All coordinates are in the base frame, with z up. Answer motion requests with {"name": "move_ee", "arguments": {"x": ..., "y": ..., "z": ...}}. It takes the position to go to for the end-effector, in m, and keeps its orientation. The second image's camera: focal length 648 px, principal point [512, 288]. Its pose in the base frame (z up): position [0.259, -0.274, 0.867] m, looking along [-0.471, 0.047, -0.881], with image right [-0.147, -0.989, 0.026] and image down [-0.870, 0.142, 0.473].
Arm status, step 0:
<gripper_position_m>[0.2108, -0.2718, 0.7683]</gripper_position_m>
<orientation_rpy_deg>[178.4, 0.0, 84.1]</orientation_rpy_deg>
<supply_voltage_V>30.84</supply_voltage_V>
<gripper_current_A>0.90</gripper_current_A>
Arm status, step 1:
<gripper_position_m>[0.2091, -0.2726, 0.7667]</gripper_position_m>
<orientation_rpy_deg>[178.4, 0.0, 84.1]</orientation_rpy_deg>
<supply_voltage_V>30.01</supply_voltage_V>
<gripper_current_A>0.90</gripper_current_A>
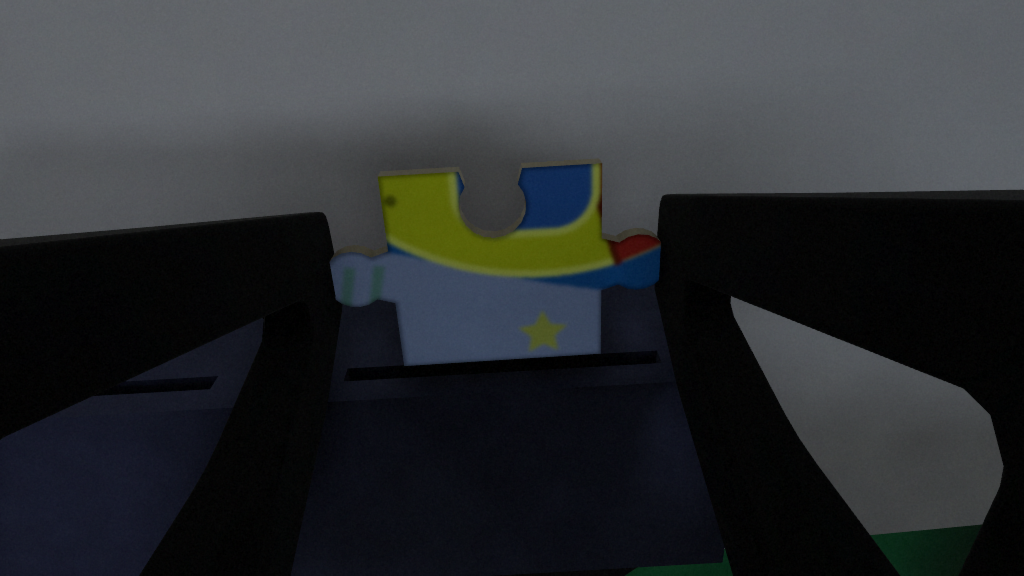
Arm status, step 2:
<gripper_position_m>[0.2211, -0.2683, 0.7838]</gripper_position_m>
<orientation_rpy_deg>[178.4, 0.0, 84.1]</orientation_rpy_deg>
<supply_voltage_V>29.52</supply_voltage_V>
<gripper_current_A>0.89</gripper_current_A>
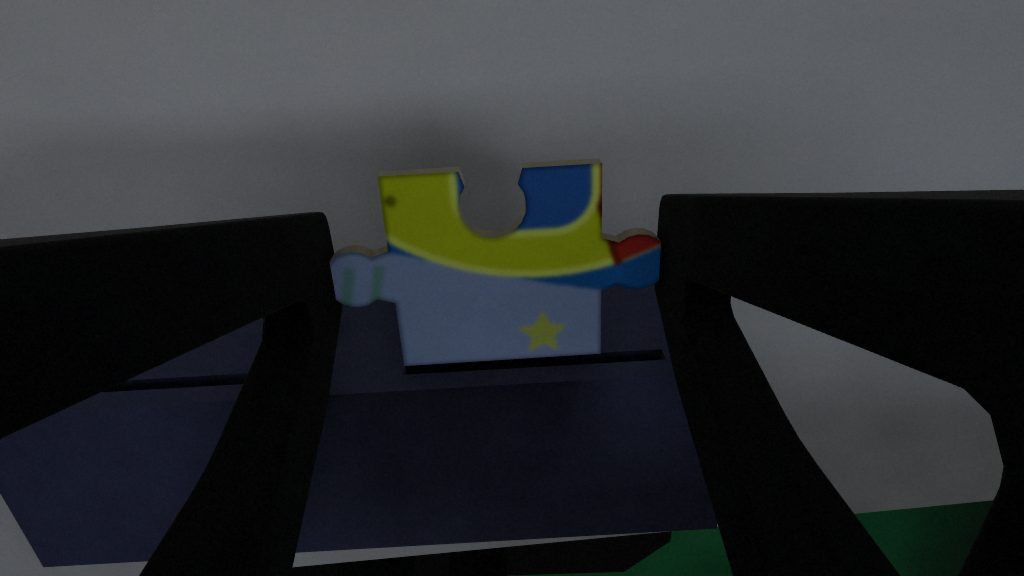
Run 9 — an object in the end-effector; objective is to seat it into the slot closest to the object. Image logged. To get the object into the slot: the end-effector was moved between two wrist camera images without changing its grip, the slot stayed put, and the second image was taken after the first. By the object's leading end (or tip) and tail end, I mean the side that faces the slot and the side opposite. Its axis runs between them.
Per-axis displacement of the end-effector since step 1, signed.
[0.0120, 0.0043, 0.0171]
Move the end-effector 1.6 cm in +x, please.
{"name": "move_ee", "arguments": {"x": 0.2371, "y": -0.2683, "z": 0.7838}}
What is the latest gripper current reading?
0.89 A
